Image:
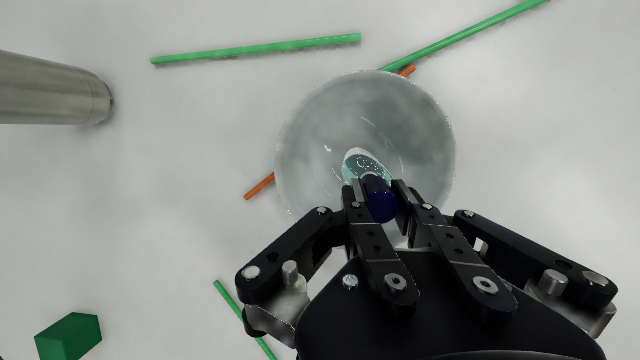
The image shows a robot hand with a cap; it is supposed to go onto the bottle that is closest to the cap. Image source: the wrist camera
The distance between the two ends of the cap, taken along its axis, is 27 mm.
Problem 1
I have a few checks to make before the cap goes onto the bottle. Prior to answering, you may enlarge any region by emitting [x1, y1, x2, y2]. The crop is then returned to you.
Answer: [330, 130, 430, 230]
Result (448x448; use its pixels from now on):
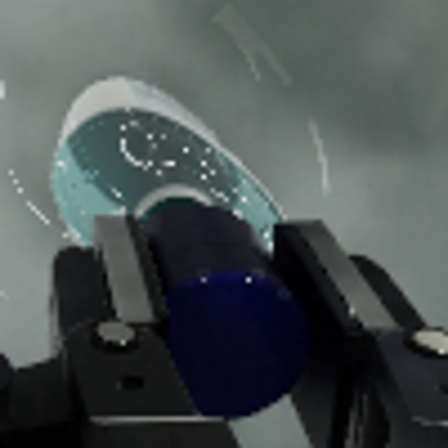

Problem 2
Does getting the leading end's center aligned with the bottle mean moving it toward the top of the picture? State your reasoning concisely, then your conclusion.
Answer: Leading end at [192, 269], bottle at [176, 228]
Gap along the axis ≈ 13.5 mm
Pushed straight on, it lands at [185, 251]
Its miss has a component of 22.5 px toward the bottom of the picture
Scale that way ≈ 5.52 px/mm
Offset = 22.5 / 5.52 = 4.1 mm
So: yes

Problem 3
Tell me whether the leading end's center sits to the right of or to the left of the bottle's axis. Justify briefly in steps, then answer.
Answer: Leading end at [192, 269], bottle at [176, 228]
Gap along the axis ≈ 13.5 mm
Pushed straight on, it lands at [185, 251]
Its miss has a component of 9.8 px to the right
Scale that way ≈ 5.76 px/mm
Offset = 9.8 / 5.76 = 1.7 mm
So: right

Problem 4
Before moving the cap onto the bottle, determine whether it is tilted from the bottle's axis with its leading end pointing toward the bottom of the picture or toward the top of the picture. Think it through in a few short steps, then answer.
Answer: Leading end at [192, 269]
20 mm back along its center line: [216, 329]
If it were straight, that would be at [204, 302]
The difference has a component of 27.9 px toward the bottom of the picture
At about 6.58 px/mm, that's 27.9 / 6.58 = 4.2 mm
Its tail end leans asin(4.2 / 20) = 12° that way, so its leading end points toward the top of the picture
So: up

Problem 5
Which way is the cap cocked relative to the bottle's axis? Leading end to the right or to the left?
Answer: left

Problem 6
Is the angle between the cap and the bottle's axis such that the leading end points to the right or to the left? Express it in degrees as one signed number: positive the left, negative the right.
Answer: 6

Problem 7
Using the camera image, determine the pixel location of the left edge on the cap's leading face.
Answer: [119, 270]

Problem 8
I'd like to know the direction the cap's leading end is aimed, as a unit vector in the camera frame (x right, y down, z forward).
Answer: [0.03, -0.40, 0.92]
